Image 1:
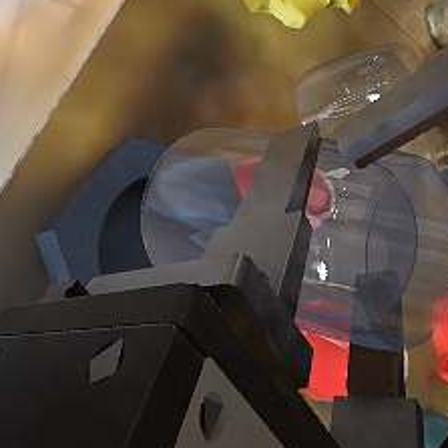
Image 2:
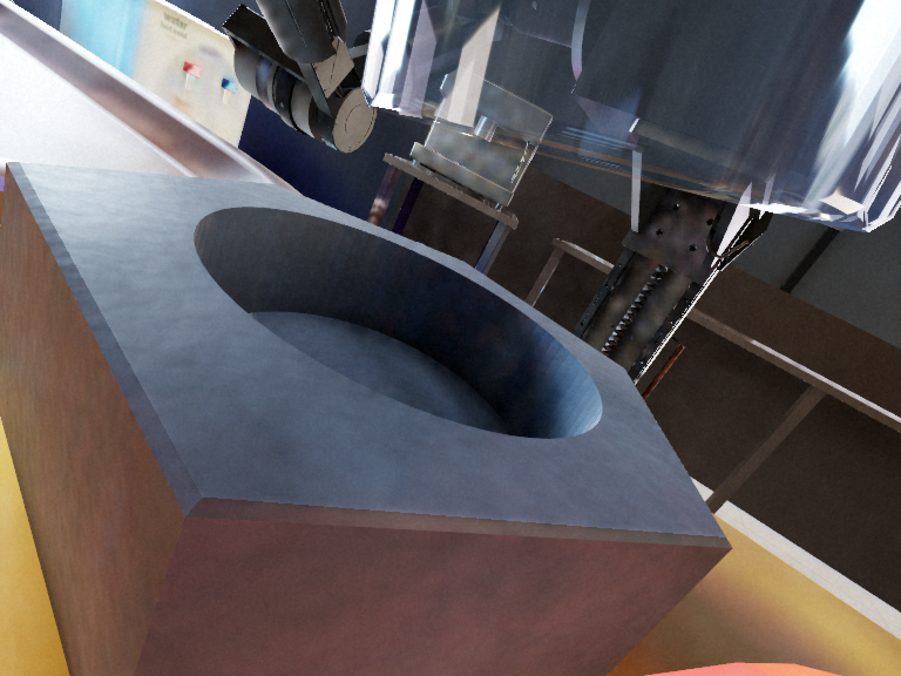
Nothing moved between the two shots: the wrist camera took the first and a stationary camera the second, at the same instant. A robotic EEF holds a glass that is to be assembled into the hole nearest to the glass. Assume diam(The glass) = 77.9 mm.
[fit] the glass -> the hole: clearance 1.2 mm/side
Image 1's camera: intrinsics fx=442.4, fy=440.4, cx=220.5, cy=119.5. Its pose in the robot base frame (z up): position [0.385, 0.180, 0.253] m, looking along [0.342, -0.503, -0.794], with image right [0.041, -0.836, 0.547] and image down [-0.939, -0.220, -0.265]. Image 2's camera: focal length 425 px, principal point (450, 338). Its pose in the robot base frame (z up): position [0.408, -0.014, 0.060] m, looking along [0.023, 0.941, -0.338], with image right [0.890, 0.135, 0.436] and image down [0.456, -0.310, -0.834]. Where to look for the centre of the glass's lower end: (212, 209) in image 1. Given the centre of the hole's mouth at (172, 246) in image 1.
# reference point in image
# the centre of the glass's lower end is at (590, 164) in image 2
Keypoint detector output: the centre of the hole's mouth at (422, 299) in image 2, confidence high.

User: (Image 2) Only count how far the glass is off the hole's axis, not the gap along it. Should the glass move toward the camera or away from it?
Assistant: away
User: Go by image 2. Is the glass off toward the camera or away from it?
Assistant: toward
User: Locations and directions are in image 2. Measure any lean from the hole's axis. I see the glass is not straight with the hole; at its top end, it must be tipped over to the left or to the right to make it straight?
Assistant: It must be tipped to the right.
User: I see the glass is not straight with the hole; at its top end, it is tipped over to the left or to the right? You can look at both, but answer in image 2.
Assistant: It is tipped to the left.
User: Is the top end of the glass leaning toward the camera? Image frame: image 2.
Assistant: Yes
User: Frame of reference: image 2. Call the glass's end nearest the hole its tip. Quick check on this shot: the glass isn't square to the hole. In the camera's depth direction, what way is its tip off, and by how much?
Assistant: Away from the camera, 5°
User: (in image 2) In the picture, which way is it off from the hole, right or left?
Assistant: right
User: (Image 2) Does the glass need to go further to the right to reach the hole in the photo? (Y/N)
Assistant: N
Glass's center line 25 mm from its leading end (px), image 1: (245, 215)
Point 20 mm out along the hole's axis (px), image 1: (191, 244)
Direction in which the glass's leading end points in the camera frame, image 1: [-0.60, 0.04, 0.80]
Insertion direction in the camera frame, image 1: [-0.55, 0.27, 0.79]
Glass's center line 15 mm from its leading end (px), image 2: (625, 63)
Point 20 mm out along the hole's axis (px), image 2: (466, 206)
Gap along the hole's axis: 36 mm
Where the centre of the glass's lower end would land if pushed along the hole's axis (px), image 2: (492, 338)
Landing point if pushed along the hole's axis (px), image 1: (177, 215)
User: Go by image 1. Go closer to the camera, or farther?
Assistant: Closer.
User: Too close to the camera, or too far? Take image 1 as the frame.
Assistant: Too far.
